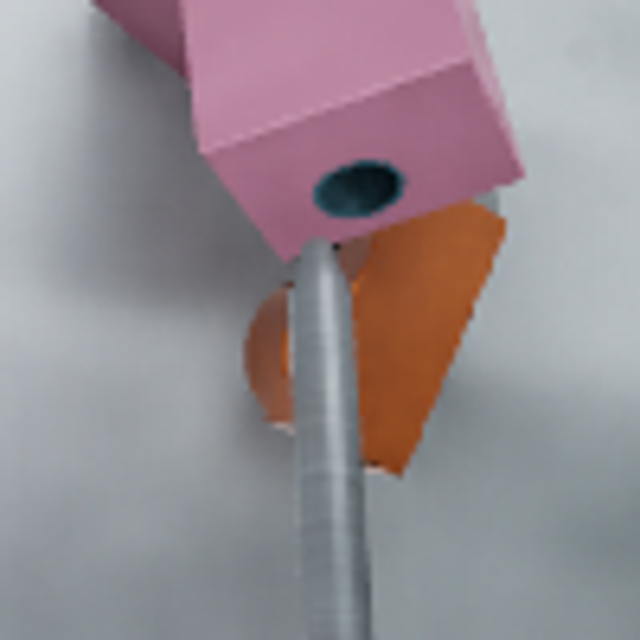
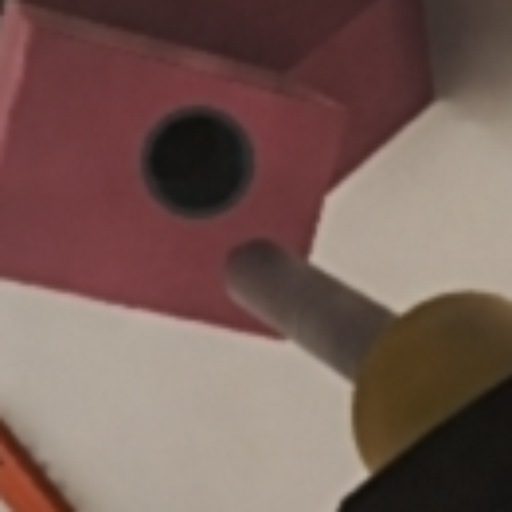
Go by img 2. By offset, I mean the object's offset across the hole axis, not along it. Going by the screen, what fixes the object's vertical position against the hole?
Bring it higher
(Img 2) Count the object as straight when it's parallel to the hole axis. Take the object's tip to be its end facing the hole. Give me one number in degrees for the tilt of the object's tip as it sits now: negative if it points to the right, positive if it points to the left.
+7°
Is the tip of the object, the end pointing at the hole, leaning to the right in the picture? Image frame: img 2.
No
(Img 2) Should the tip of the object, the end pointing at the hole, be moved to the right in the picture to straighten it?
Yes
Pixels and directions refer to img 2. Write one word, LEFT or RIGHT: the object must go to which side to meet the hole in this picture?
LEFT
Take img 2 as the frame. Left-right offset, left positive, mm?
-1.7 mm
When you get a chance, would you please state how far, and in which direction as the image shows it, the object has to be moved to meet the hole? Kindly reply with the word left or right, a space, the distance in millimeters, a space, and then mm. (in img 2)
left 1.7 mm
